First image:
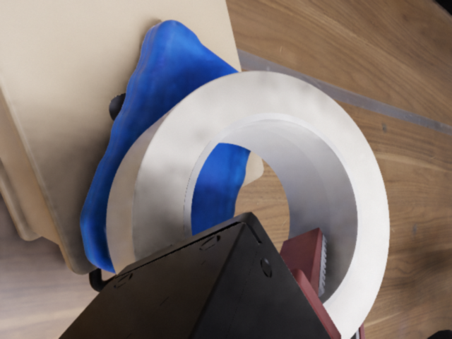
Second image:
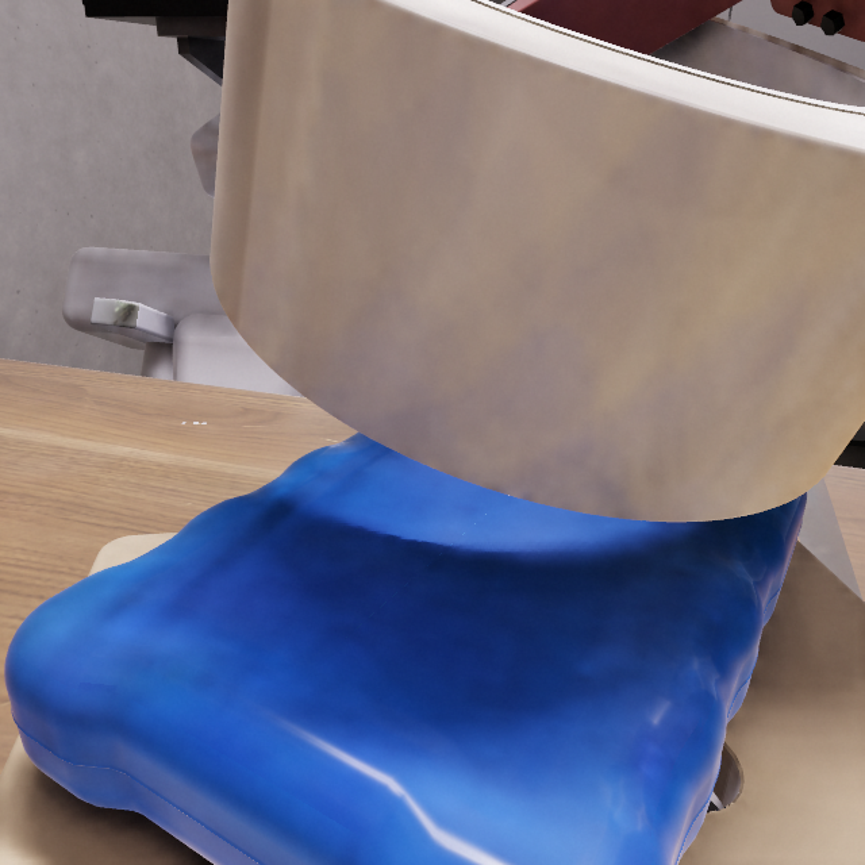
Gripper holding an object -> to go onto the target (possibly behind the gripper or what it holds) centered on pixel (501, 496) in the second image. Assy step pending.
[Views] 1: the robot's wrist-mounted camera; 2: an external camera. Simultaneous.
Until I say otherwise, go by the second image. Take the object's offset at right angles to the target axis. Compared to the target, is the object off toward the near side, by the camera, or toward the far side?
Toward the far side, 29 mm.
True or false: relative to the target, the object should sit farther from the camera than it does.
False
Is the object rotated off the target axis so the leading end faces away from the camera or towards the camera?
away
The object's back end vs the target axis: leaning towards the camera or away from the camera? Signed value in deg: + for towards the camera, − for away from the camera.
11
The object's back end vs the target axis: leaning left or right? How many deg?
right, 14°
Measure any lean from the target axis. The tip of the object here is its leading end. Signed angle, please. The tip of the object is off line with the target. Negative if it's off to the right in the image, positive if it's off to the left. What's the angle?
14°
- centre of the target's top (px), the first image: [196, 160]
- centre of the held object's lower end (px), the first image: [225, 220]
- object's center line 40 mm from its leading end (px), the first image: [269, 219]
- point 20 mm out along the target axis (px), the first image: [220, 161]
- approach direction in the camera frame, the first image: [-0.67, -0.03, 0.74]
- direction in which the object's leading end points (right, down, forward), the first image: [-0.45, 0.13, 0.89]
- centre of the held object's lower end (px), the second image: [535, 300]
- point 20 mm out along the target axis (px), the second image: [508, 386]
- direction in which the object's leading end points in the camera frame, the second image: [-0.24, 0.78, 0.59]
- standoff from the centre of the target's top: 27 mm
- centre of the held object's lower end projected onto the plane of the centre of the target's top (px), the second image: [526, 428]
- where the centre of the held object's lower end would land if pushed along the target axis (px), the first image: [193, 214]
